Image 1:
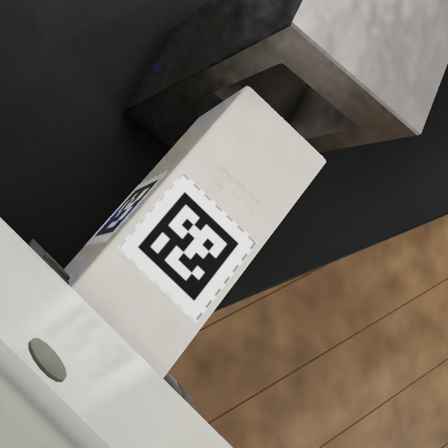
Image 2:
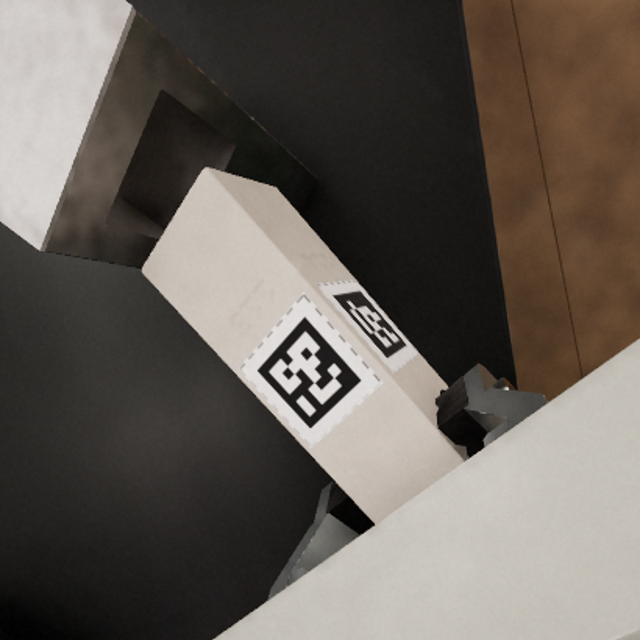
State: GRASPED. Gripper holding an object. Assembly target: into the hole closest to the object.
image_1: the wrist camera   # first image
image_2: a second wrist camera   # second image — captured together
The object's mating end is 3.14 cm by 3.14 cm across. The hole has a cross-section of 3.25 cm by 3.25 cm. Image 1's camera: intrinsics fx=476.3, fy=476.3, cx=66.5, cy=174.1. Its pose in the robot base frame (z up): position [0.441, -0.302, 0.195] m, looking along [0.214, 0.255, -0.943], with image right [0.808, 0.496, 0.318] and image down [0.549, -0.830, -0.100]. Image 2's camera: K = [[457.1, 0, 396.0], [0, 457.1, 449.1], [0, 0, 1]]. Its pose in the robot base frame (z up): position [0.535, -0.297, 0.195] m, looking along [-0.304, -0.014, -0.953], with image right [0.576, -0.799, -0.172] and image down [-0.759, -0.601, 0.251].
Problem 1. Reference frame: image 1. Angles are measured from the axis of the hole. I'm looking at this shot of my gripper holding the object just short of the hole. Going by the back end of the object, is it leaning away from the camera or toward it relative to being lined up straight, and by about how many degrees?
Toward the camera, 5°
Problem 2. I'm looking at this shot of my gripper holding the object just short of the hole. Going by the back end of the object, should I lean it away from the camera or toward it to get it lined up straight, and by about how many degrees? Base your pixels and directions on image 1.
Away from the camera, 5°
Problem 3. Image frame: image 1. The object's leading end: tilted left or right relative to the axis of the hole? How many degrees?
11° right
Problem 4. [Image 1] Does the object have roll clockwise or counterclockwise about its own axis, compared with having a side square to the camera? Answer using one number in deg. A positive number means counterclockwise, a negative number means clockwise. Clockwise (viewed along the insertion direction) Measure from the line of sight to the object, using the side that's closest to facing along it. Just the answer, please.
-15
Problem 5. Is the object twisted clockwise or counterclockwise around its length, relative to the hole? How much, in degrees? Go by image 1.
9° counterclockwise
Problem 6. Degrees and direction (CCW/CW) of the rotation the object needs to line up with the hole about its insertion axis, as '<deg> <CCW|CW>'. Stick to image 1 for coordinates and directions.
9 CW
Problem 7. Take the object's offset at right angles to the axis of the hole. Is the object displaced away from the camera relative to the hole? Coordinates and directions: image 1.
No
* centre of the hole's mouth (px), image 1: [280, 108]
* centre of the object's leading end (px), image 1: [257, 136]
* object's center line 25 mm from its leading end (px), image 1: [210, 192]
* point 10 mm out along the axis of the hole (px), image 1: [268, 133]
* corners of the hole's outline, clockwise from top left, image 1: [212, 92], [281, 62], [359, 127], [279, 144]
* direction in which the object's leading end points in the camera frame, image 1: [0.67, -0.70, 0.27]
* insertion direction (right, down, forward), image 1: [0.50, -0.83, 0.25]
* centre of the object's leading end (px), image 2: [211, 225]
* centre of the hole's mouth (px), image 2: [176, 181]
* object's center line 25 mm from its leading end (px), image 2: [276, 299]
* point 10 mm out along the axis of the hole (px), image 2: [207, 204]
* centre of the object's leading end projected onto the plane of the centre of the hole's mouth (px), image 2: [168, 193]
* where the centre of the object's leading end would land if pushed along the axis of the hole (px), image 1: [274, 101]
